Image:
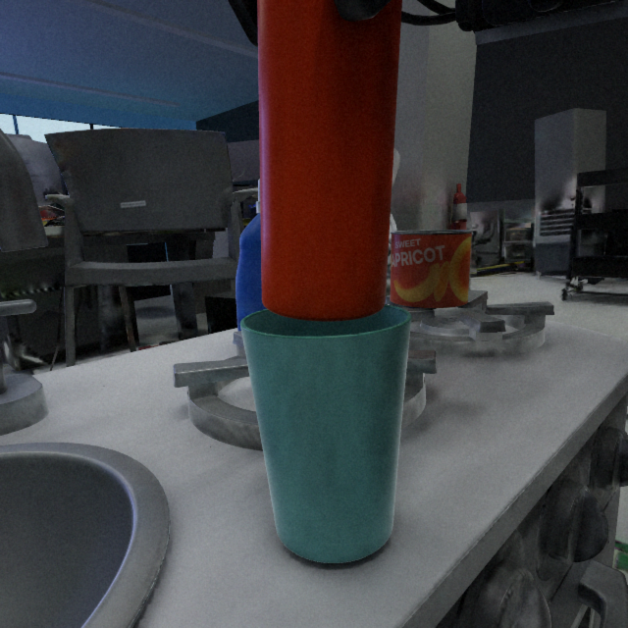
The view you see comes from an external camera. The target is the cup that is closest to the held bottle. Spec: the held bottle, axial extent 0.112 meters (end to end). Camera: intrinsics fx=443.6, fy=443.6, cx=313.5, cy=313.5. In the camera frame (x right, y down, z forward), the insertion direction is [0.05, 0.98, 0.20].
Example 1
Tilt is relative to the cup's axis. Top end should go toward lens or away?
away
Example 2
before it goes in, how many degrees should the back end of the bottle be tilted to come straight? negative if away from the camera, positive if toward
-5.8°
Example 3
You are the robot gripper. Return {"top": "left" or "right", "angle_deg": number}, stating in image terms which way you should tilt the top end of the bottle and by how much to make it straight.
{"top": "left", "angle_deg": 3.5}
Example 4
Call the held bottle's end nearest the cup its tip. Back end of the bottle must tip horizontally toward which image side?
Left
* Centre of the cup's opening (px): [325, 316]
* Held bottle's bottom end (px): [323, 303]
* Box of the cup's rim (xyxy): [243, 301, 406, 336]
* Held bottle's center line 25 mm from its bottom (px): [325, 214]
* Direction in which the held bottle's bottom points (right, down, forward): [-0.01, 0.95, 0.30]
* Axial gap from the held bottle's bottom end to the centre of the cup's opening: 3.7 mm
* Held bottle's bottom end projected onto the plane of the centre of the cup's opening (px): [323, 316]
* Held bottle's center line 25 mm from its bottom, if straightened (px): [319, 214]
